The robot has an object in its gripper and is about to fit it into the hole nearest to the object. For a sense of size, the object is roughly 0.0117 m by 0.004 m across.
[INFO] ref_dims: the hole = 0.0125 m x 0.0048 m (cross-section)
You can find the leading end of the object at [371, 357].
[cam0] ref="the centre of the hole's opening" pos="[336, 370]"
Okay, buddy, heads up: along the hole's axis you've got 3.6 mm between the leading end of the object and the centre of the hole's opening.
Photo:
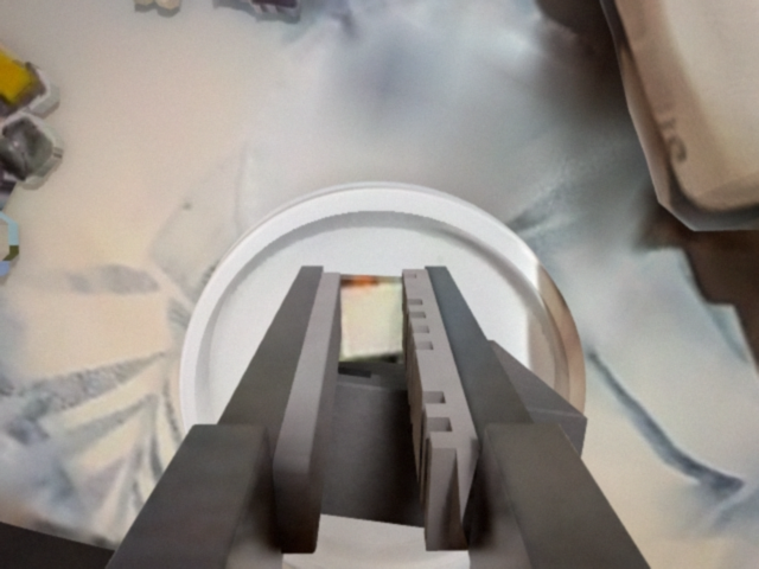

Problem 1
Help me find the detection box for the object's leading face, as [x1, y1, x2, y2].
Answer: [337, 352, 406, 363]
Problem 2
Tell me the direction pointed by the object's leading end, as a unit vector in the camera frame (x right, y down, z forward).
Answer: [-0.05, 0.97, 0.23]
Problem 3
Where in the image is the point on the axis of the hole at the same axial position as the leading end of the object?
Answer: [338, 350]
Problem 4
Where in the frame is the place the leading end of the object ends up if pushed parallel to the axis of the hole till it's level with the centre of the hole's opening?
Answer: [369, 378]
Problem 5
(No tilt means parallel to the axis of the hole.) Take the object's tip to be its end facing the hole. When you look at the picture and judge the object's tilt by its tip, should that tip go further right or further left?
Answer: The tip should go further left.
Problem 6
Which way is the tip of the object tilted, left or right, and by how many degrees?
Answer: Right, 5 degrees
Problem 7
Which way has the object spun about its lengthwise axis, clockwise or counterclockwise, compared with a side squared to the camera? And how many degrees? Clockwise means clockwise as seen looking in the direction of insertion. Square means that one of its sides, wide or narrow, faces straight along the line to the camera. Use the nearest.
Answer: 1 degree counterclockwise
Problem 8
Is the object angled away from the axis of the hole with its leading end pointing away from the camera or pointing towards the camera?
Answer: away
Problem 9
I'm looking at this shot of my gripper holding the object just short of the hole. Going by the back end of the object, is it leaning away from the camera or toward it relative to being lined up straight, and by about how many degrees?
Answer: Toward the camera, 9°
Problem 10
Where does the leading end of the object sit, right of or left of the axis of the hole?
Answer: right
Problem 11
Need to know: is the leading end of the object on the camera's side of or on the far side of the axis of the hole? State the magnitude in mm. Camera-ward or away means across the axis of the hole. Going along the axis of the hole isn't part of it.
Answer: 2.7 mm to the camera's side
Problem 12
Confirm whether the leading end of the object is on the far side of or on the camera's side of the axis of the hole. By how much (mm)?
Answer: 2.7 mm to the camera's side
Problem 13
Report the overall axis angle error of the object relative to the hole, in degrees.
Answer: 10
